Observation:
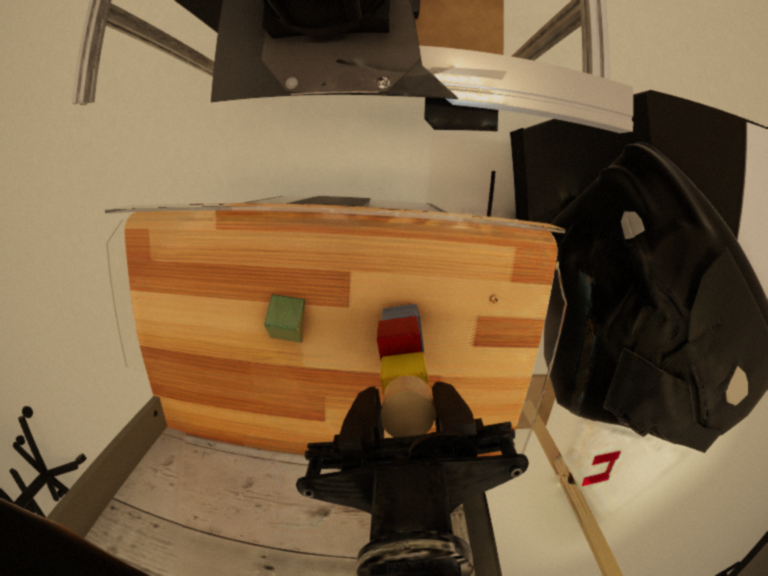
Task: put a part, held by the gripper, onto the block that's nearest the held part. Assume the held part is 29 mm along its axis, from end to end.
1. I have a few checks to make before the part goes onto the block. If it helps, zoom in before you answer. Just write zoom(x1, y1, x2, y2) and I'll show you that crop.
zoom(340, 320, 460, 440)
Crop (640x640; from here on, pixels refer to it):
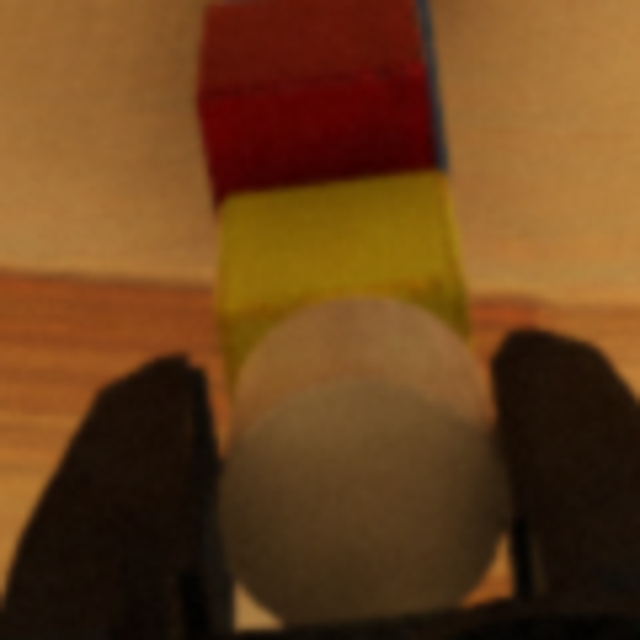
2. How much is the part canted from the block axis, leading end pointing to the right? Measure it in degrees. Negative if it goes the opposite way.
2
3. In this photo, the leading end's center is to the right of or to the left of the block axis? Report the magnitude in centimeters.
0.1 cm right
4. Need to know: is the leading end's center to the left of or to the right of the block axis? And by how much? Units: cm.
0.1 cm right
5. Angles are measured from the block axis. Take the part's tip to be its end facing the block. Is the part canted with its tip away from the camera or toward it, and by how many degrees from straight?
Tip away from the camera, 14°
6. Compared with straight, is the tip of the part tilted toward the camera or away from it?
The tip is tilted 14° away from the camera.
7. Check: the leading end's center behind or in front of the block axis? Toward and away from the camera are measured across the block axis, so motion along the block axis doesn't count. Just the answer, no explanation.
In front
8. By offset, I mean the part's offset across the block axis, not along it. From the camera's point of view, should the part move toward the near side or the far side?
Toward the far side.
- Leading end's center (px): (361, 415)
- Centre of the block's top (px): (355, 402)
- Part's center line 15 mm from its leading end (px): (361, 464)
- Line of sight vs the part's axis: 21°
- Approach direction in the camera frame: [0.01, -0.29, 0.96]
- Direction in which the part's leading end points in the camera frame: [0.06, -0.06, 1.00]
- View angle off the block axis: 34°
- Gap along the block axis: 0.7 cm
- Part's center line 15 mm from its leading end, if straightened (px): (367, 493)
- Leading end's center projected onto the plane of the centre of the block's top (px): (358, 382)
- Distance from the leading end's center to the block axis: 0.3 cm
